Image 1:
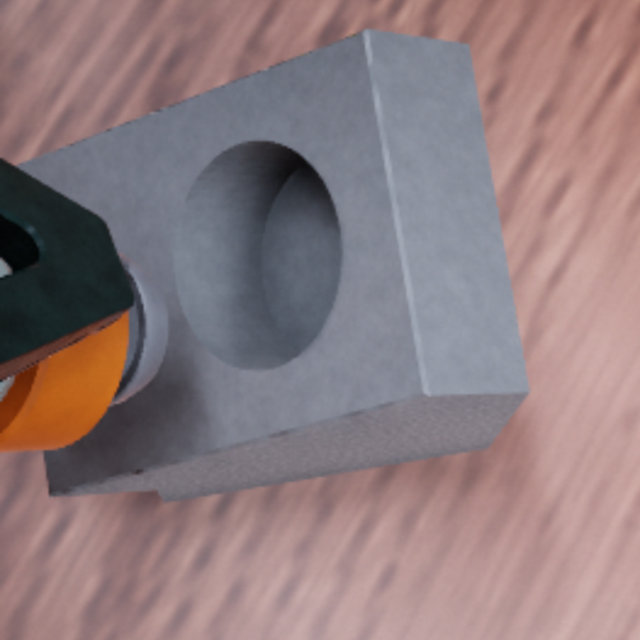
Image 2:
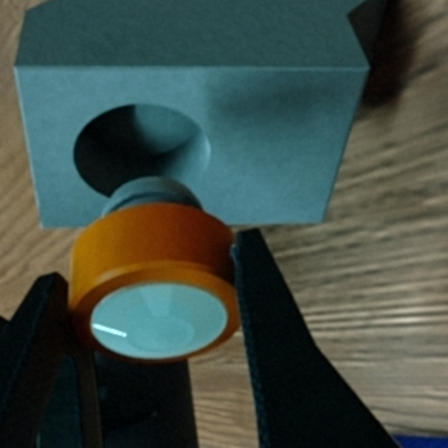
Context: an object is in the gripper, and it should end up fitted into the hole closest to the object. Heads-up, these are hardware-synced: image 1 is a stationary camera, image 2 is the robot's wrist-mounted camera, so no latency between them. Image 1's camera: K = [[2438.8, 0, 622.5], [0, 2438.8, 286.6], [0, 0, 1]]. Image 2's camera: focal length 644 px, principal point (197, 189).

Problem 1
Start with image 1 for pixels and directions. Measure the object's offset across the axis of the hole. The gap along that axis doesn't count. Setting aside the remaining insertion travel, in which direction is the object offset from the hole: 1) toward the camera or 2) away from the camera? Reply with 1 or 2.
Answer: 1
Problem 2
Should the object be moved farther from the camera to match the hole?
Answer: Yes
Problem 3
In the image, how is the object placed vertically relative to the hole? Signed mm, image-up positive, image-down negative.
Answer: -10.4 mm
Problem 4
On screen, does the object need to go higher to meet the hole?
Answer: Yes
